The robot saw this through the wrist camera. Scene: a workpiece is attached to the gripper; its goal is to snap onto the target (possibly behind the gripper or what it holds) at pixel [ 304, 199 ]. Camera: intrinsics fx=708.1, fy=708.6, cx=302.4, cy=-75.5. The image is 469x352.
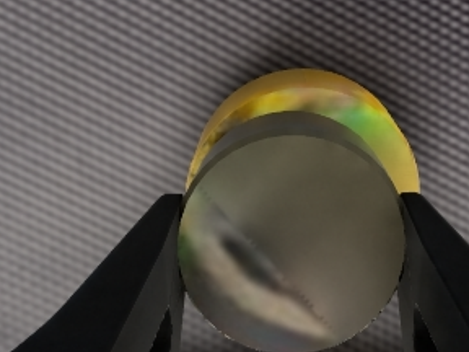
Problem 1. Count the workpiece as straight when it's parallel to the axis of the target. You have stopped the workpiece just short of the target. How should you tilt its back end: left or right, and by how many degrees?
Right, 2°

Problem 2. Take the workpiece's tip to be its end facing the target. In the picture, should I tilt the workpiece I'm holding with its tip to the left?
Yes

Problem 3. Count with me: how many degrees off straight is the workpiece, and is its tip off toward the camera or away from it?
3 degrees, away from the camera.

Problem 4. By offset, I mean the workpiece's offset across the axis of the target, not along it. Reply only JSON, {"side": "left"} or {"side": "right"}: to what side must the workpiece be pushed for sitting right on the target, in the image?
{"side": "right"}

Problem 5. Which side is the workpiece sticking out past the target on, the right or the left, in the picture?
left

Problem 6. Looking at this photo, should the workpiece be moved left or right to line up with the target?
It should be moved right.

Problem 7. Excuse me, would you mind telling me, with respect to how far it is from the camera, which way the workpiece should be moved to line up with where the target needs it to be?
Farther from the camera

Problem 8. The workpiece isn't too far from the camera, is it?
No, it isn't.

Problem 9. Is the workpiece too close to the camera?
Yes.
